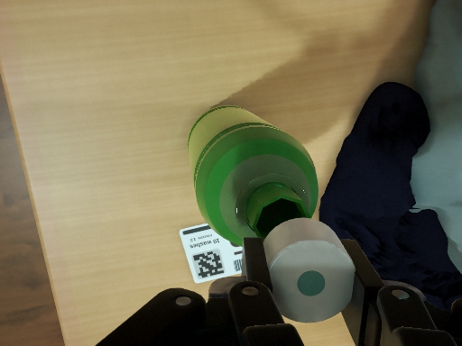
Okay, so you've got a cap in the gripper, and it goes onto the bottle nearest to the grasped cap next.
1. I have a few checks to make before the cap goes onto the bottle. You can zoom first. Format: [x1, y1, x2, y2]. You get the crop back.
[210, 160, 370, 320]
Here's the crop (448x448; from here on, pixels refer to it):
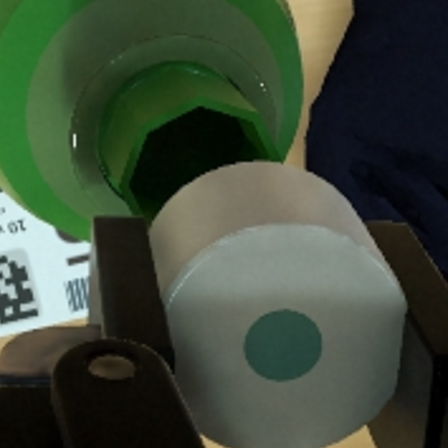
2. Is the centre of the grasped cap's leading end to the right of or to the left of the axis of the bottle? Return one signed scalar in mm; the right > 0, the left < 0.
+1.9
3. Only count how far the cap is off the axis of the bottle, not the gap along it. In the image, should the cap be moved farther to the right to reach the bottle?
No
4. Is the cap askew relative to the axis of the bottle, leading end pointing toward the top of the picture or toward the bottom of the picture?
up
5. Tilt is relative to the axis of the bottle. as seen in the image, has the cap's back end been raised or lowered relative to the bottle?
it's been lowered.
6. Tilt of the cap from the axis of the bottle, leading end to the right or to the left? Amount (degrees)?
6° right
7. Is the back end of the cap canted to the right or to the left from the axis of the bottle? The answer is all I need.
left
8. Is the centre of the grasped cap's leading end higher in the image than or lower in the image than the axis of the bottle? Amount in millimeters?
4.9 mm lower
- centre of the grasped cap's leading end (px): (253, 267)
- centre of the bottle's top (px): (202, 177)
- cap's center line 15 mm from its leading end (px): (274, 322)
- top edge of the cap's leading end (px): (258, 158)
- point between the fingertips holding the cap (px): (243, 287)
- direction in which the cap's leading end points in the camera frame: [-0.02, -0.26, 0.96]
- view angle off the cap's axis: 27°
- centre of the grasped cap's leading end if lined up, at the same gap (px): (240, 232)
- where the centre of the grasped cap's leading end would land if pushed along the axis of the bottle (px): (214, 209)
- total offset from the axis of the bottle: 5.3 mm
